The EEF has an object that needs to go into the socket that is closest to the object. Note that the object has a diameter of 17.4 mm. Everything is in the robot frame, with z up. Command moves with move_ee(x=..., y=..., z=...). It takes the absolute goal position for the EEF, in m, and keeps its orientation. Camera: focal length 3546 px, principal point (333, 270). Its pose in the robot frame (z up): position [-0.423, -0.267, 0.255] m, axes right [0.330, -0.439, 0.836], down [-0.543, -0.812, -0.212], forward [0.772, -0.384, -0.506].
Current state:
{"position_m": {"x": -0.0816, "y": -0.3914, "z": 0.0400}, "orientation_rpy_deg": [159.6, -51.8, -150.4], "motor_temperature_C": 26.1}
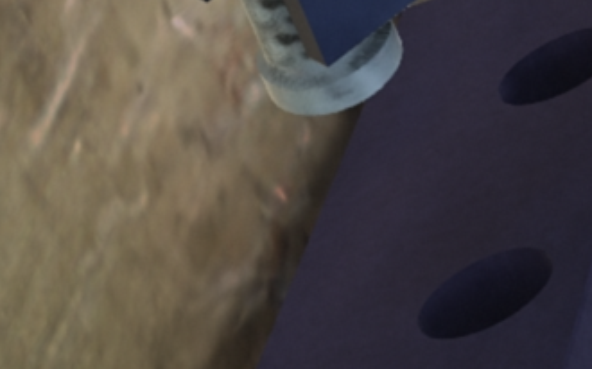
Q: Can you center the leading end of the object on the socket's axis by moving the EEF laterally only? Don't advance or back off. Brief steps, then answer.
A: Now at {"x": -0.0816, "y": -0.3914, "z": 0.0400}
Move by {"x": -0.0045, "y": -0.0001, "z": 0.0062}
x: -0.0816 - 0.0045 = -0.0861
y: -0.3914 - 0.0001 = -0.3915
z: 0.0400 + 0.0062 = 0.0462
Final answer: move_ee(x=-0.0861, y=-0.3915, z=0.0462)
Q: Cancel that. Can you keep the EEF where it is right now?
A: move_ee(x=-0.0816, y=-0.3914, z=0.0400)
